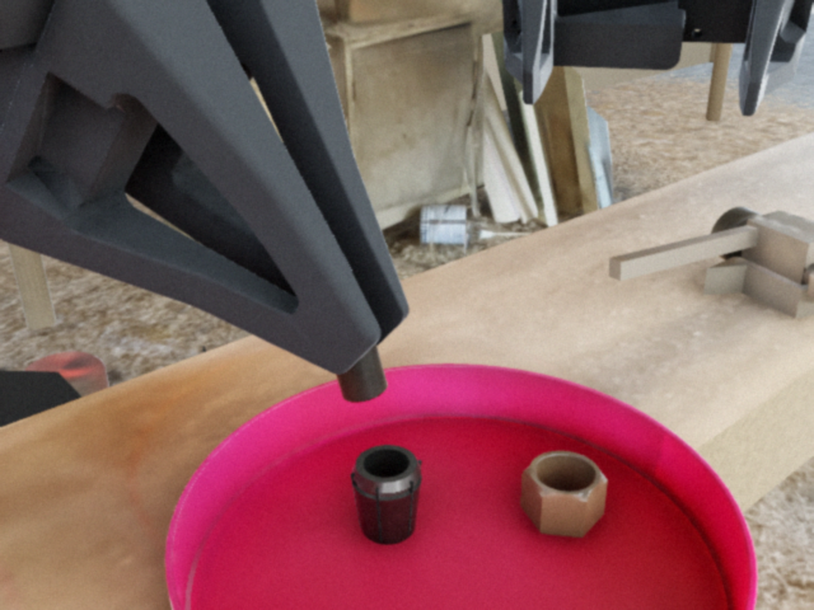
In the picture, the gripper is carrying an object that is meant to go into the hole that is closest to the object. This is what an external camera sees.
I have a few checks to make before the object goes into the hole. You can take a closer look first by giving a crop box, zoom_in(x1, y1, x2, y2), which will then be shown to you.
zoom_in(270, 290, 500, 520)
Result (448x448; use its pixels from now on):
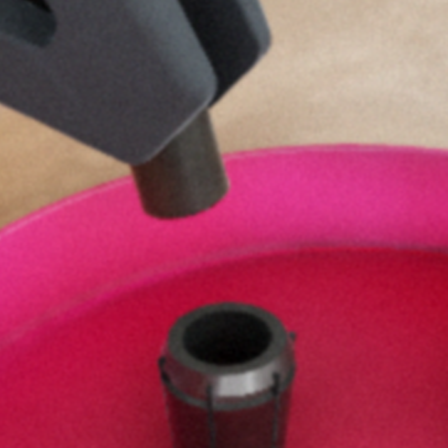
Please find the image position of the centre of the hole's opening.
(227, 337)
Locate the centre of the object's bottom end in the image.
(186, 199)
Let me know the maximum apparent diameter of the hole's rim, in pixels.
90 px
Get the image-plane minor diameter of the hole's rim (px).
55 px
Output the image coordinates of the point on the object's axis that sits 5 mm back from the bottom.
(174, 157)
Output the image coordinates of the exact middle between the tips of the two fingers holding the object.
(206, 105)
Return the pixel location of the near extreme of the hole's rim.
(228, 365)
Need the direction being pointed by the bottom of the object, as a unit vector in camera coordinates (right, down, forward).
[0.24, 0.92, 0.32]
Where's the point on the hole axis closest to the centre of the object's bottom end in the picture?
(221, 179)
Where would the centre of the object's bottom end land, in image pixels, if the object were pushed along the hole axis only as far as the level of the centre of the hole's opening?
(193, 359)
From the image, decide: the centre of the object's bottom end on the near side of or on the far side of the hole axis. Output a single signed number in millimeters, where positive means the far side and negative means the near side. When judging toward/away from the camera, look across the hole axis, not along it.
-4
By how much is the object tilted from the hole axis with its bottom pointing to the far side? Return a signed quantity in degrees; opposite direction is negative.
-7.8
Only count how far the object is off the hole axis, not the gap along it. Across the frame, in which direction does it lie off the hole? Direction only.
left
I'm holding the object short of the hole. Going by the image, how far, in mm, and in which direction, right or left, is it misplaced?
4 mm, left
